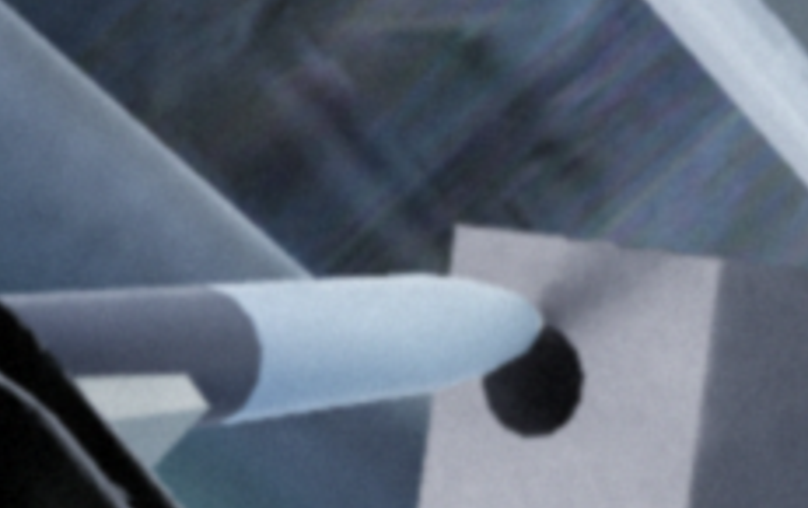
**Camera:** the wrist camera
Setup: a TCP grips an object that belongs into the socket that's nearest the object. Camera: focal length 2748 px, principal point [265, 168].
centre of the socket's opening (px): [532, 380]
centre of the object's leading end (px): [530, 322]
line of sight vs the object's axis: 19.9°
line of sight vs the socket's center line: 29.6°
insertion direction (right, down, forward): [0.57, 0.09, 0.81]
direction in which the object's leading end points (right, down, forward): [0.43, 0.02, 0.90]
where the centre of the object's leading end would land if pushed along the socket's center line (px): [535, 322]
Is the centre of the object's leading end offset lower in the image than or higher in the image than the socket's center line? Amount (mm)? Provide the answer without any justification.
5.6 mm higher
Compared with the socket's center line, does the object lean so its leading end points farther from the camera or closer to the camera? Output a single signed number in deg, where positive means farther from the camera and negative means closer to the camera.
10.0
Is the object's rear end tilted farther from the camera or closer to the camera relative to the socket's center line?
closer
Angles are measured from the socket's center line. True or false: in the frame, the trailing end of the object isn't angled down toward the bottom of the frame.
False
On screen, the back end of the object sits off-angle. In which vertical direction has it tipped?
Down
